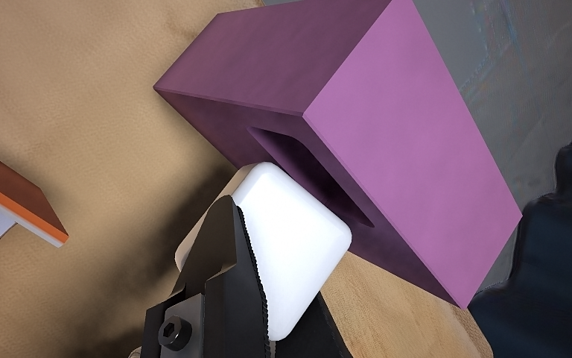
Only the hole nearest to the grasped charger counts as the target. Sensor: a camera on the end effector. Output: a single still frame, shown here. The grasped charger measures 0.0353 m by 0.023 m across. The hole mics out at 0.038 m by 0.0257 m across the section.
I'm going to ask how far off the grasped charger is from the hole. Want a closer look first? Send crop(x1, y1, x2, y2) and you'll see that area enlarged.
crop(200, 80, 400, 280)
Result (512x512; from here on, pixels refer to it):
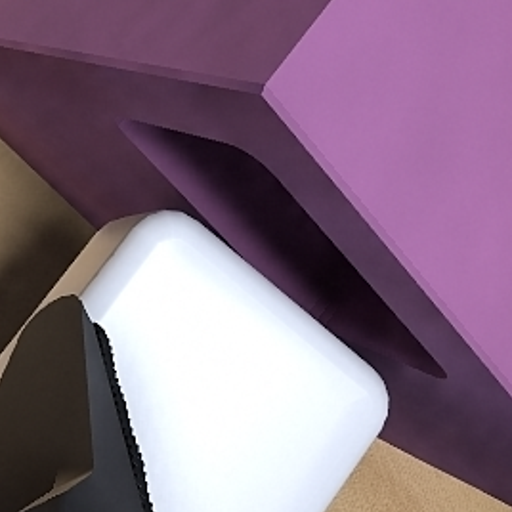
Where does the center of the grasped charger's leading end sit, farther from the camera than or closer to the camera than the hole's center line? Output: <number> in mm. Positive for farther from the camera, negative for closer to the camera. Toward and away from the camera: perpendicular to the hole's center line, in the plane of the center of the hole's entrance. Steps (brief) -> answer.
Leading end at [259, 292], hole at [282, 250]
Gap along the axis ≈ 1.9 mm
Pushed straight in, it lands at [269, 279]
Its miss has a component of 30.3 px farther from the camera
Scale that way ≈ 2.12 px/mm
Offset = 30.3 / 2.12 = 14.3 mm
Answer: 14.3
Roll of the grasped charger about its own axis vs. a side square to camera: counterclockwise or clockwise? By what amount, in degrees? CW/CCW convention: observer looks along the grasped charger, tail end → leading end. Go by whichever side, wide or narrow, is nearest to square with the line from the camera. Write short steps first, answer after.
Across its leading end, its midline runs from [153, 203] to [360, 376]
Square to the camera, that would run from [148, 209] to [373, 375]
So it's rolled about 16° clockwise
Answer: 16 degrees clockwise
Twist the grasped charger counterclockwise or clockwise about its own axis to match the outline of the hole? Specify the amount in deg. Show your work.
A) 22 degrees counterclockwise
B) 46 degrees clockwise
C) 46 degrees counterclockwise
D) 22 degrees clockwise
Across its leading end, its midline runs from [153, 203] to [360, 376]
Matched to the hole, that would run from [176, 206] to [332, 366]
So it's rolled about 22° counterclockwise
Answer: D
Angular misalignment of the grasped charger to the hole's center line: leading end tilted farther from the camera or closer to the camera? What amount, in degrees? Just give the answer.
0 degrees
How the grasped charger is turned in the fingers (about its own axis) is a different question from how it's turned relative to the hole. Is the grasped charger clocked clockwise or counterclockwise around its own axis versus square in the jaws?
counterclockwise
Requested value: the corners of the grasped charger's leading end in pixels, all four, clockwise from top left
[130, 208], [180, 197], [402, 384], [324, 369]
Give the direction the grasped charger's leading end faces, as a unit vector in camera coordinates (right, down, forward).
[0.59, -0.78, 0.21]
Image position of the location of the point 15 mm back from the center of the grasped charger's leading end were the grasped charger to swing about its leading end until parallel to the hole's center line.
[180, 398]
